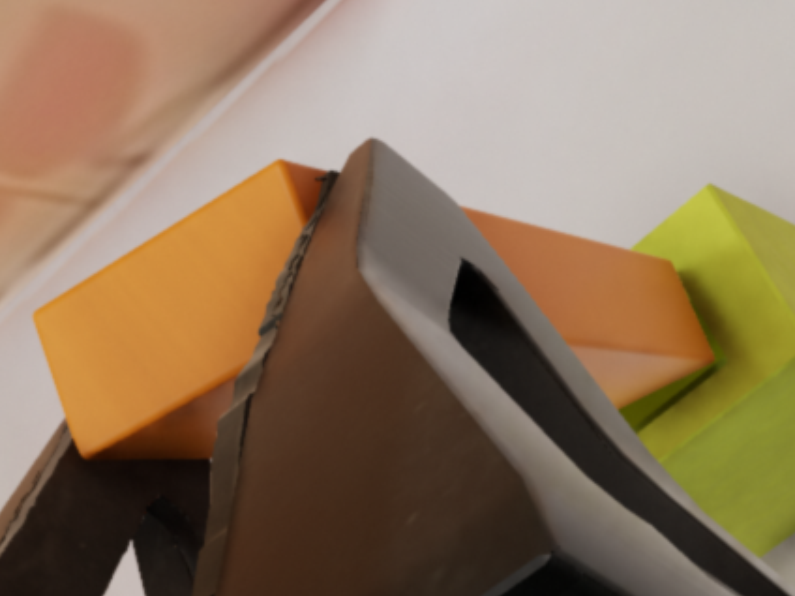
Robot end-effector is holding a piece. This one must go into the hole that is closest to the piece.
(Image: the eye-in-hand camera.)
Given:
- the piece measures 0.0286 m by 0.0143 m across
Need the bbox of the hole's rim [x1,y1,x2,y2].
[498, 260, 729, 500]
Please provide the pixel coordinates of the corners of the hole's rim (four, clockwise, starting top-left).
(498, 399), (667, 260), (729, 361), (550, 500)
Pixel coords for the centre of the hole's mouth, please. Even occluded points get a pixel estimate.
(608, 381)
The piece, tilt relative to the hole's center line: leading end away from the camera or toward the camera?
away
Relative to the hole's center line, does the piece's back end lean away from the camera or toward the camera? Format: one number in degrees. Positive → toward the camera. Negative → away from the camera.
+10.3
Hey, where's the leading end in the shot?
(597, 358)
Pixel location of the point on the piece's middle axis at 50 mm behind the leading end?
(405, 338)
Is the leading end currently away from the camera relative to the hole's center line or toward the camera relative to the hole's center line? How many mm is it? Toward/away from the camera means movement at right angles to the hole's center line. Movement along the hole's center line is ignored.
toward, 0.7 mm
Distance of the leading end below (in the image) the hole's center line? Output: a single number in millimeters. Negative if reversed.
-2.4
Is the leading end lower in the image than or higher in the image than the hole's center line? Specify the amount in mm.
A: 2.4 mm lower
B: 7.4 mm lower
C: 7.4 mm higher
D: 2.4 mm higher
D
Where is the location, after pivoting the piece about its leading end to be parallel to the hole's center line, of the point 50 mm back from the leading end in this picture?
(346, 285)
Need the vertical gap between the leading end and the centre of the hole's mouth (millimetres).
5.0 mm
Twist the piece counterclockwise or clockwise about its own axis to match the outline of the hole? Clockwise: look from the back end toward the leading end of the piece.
counterclockwise
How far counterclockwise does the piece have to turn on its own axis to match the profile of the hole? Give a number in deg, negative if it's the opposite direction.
+10.2
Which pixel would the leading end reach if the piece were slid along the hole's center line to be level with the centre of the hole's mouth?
(617, 364)
